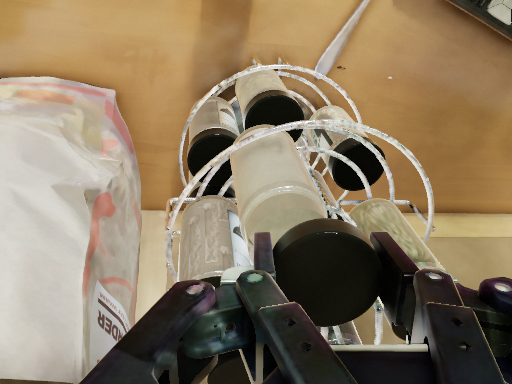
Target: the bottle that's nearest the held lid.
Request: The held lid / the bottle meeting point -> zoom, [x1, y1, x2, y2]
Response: [220, 130, 470, 380]
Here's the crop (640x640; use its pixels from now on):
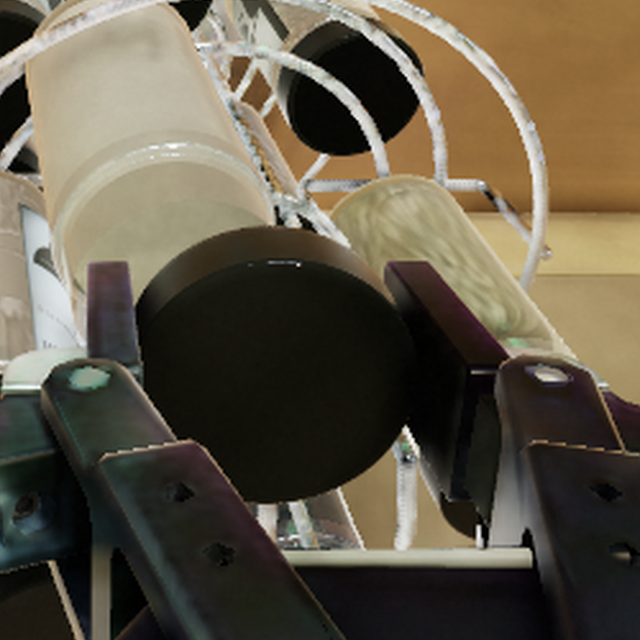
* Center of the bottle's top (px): (166, 243)
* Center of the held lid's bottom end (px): (261, 347)
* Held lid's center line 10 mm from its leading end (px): (270, 382)
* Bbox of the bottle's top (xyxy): [56, 148, 276, 327]
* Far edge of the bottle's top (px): (196, 321)
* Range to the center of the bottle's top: 18.6 cm
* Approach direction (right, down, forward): [-0.13, -0.53, 0.84]
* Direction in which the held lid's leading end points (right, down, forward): [0.01, -0.37, 0.93]
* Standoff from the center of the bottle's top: 28 mm
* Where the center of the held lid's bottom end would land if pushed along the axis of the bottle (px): (220, 244)
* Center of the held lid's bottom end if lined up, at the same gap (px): (199, 347)

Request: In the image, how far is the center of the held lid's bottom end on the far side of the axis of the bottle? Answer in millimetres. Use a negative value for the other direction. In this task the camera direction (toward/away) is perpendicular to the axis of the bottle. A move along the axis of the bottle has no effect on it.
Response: +5

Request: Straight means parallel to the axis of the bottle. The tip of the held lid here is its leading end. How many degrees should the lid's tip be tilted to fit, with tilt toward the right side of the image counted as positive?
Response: -4°

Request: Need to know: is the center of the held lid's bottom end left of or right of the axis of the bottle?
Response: Right

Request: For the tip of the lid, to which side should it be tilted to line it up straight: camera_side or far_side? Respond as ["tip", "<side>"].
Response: ["tip", "camera_side"]

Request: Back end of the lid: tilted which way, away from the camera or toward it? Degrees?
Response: Toward the camera, 13°
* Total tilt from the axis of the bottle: 13 deg
